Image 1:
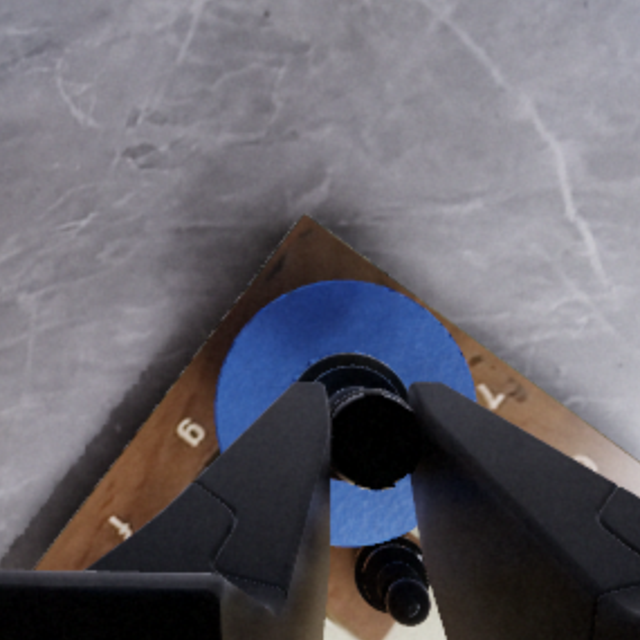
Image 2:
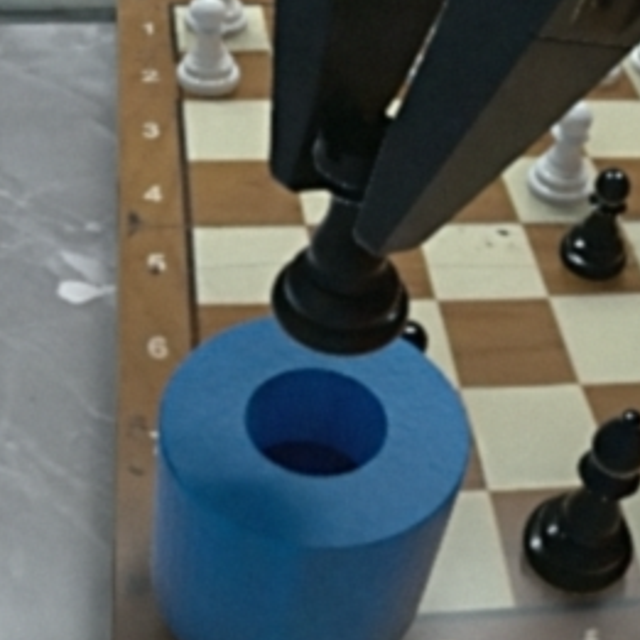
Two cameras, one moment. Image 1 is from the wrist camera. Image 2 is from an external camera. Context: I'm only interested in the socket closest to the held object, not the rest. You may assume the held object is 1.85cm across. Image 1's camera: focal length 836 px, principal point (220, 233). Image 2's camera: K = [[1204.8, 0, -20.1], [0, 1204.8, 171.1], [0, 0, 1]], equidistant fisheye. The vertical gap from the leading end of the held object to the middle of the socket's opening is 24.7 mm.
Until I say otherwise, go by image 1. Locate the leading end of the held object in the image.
(348, 415)
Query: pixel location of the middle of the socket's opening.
(345, 411)
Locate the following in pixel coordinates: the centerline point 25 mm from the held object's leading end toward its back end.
(371, 438)
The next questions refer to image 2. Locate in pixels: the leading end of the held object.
(338, 311)
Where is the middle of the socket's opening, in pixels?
(316, 420)
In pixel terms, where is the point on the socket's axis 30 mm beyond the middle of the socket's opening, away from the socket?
(341, 265)
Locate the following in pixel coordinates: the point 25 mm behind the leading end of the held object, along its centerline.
(362, 155)
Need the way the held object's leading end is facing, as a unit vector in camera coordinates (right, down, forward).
[0.07, 0.80, 0.59]
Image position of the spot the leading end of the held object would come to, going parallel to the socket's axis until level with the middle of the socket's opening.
(317, 435)
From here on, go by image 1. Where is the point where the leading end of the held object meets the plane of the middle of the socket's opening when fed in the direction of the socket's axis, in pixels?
(332, 400)
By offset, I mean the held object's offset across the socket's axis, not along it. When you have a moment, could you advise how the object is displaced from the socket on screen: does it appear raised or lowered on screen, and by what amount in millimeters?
Raised, 1.9 mm
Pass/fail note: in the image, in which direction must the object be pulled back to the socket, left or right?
Right
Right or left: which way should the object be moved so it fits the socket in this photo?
right
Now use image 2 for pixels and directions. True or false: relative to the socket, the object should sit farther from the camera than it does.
True
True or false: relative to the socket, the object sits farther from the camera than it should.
False
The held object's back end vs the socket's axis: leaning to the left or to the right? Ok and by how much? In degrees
0°
